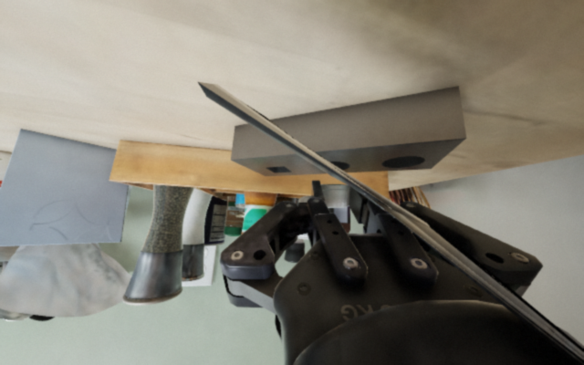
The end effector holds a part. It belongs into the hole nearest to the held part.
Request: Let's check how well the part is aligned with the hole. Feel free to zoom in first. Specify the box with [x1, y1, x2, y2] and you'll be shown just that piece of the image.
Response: [280, 140, 380, 240]
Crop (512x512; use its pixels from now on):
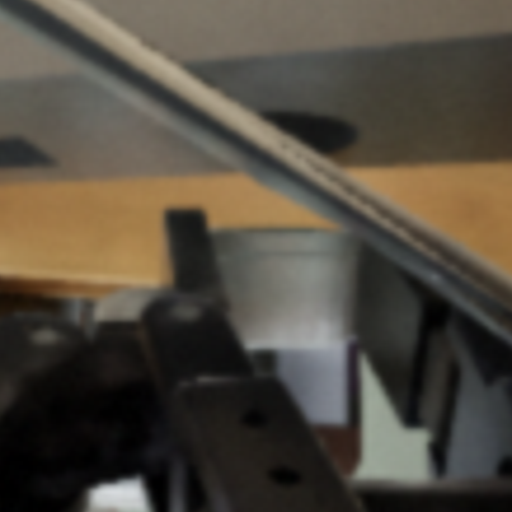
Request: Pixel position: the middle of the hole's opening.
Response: [272, 138]
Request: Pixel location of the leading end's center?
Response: [272, 229]
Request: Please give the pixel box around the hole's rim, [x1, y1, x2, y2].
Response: [188, 112, 359, 160]
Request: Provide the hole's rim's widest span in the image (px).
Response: 171 px
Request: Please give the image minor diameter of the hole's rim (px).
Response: 48 px
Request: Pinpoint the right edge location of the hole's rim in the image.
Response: [359, 137]
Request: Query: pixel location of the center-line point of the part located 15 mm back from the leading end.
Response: [271, 313]
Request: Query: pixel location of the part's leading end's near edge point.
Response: [272, 233]
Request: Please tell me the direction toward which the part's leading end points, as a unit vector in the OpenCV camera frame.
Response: [0.01, -1.00, -0.03]
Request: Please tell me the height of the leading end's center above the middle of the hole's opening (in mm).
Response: 18.6 mm
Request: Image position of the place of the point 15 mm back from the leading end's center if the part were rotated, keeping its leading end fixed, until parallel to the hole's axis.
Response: [272, 313]
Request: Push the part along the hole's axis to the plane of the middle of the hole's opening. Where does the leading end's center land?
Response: [273, 130]
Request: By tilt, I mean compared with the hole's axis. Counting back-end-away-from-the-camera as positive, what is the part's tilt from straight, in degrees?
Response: 13 degrees
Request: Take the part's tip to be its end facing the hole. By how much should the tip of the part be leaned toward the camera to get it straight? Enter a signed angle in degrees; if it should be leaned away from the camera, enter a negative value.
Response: -13°
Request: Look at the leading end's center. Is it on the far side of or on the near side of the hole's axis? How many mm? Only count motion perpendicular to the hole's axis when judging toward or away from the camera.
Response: Hard to tell from this view: somewhere between 13.0 mm to the near side and 0.0 mm. A closer look or another angle would help.
